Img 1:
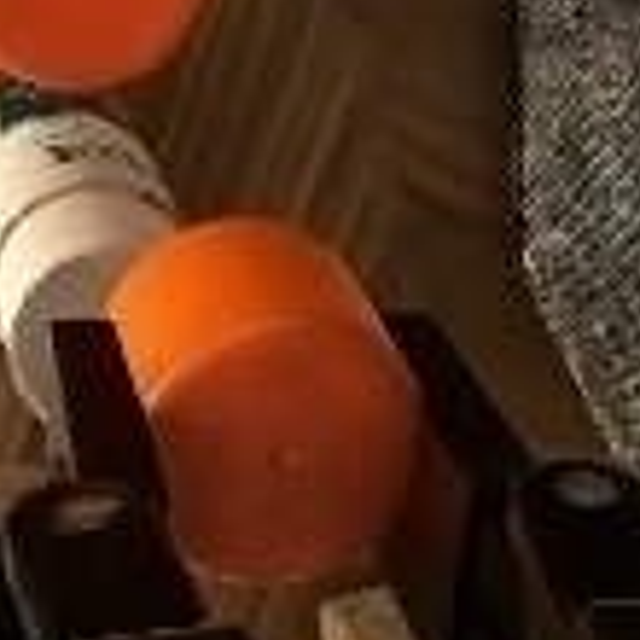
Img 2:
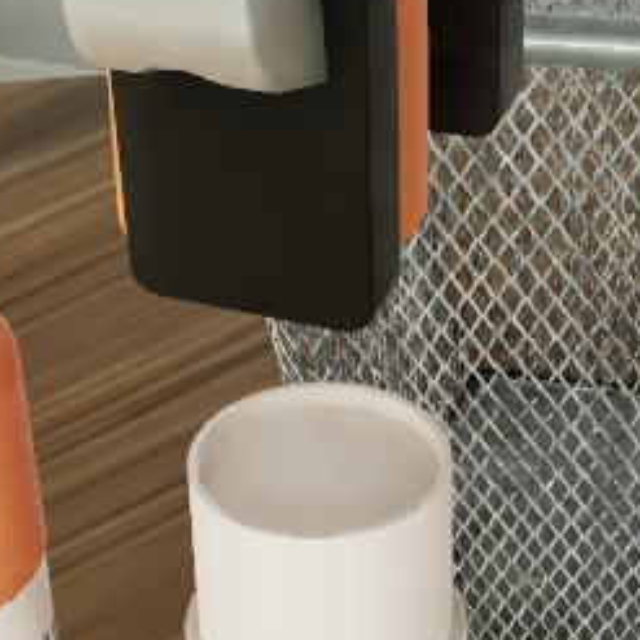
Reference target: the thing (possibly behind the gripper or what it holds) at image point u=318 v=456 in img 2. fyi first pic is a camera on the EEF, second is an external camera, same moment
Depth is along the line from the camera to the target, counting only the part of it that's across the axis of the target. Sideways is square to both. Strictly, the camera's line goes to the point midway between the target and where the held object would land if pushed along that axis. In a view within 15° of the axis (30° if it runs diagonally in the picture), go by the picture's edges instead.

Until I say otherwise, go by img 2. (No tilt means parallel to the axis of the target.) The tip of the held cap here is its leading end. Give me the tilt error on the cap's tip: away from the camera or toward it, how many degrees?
Away from the camera, 2°
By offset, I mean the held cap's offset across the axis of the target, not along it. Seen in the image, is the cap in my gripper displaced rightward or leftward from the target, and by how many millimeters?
Leftward, 3.0 mm
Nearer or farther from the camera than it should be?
farther
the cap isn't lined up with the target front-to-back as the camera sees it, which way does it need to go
forward, toward the camera
